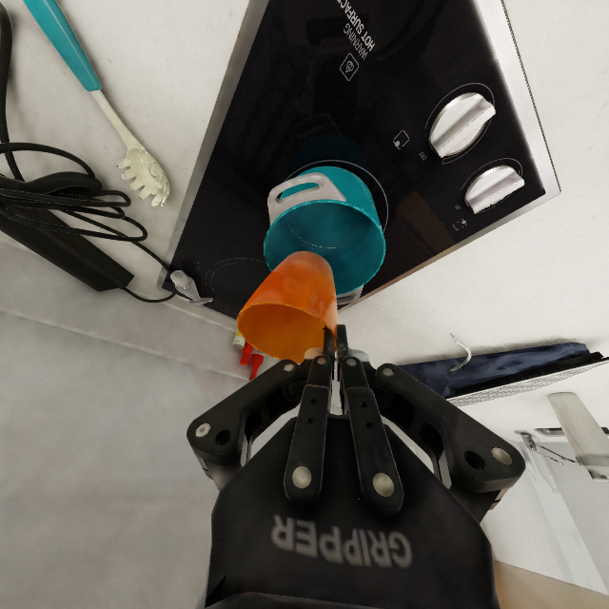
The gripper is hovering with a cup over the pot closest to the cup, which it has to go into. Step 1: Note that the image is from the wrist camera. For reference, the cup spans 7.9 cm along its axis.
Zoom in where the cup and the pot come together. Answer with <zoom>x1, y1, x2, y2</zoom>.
<zoom>160, 70, 450, 360</zoom>
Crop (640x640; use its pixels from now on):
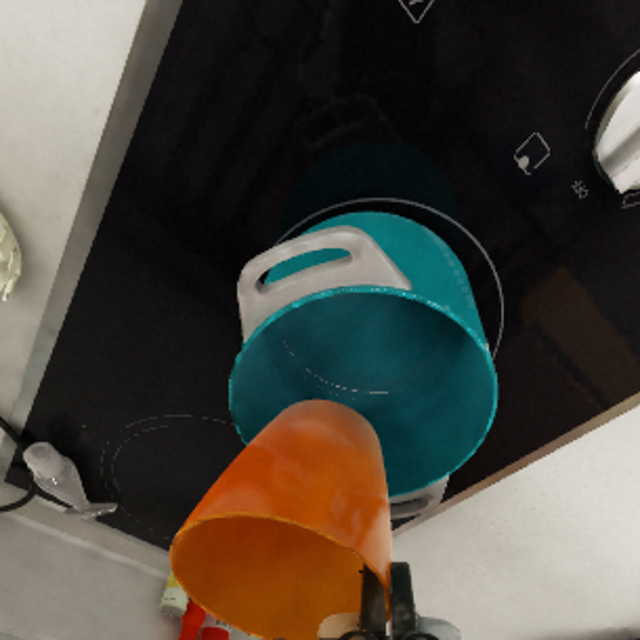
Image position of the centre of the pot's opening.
(359, 417)
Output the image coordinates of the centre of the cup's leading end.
(325, 446)
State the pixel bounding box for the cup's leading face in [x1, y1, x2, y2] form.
[271, 398, 381, 487]
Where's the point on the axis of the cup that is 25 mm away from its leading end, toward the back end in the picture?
(312, 484)
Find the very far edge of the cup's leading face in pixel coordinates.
(322, 486)
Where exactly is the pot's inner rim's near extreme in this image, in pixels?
(373, 290)
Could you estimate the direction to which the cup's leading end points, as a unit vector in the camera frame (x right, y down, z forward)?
[0.22, -0.73, 0.65]
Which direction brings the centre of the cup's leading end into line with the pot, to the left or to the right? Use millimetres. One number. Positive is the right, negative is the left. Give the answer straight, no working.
14.0
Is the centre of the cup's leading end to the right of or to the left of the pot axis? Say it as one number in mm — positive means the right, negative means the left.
-14.0
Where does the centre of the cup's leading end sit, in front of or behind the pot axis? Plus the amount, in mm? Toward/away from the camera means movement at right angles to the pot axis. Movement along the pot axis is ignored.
14.1 mm behind
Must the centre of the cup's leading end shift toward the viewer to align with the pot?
yes
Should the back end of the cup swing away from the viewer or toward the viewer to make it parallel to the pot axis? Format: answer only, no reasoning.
away
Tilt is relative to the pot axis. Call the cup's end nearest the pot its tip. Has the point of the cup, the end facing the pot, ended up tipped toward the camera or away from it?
Away from it
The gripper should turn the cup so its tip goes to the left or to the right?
So the tip goes to the left.
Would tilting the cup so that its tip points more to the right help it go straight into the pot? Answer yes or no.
no
